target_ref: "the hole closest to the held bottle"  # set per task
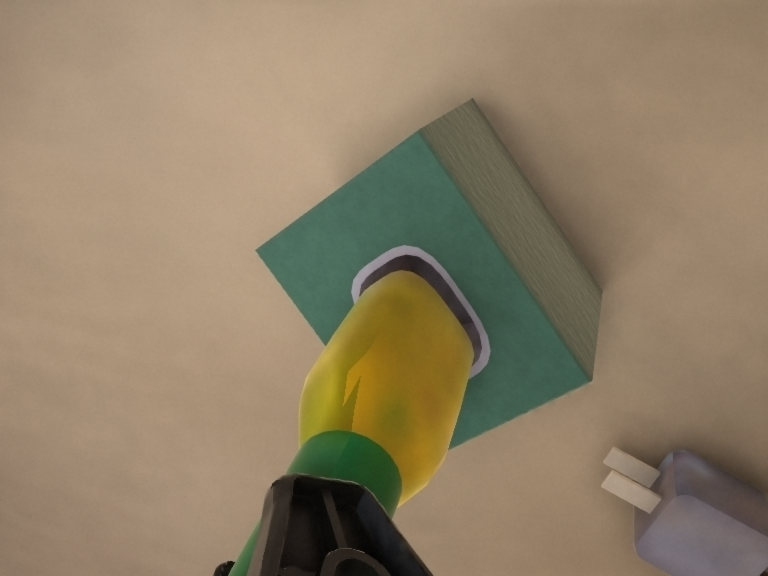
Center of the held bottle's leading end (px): [417, 327]
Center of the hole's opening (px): [419, 321]
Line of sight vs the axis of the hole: 28°
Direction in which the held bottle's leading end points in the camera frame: [0.24, -0.39, 0.89]
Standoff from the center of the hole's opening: 4.3 mm
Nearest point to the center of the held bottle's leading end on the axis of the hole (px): [414, 328]
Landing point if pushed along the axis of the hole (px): [422, 320]
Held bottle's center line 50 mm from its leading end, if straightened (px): [338, 443]
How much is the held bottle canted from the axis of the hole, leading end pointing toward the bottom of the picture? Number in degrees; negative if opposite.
-2
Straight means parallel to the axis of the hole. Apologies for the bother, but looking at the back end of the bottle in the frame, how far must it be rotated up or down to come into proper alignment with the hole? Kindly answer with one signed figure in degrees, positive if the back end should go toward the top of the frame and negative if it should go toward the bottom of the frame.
+2°
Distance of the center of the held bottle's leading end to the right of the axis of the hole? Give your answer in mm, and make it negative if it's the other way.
0.6
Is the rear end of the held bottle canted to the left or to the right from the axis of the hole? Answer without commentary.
Right
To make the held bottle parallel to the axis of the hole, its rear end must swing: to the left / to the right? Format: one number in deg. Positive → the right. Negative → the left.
-4
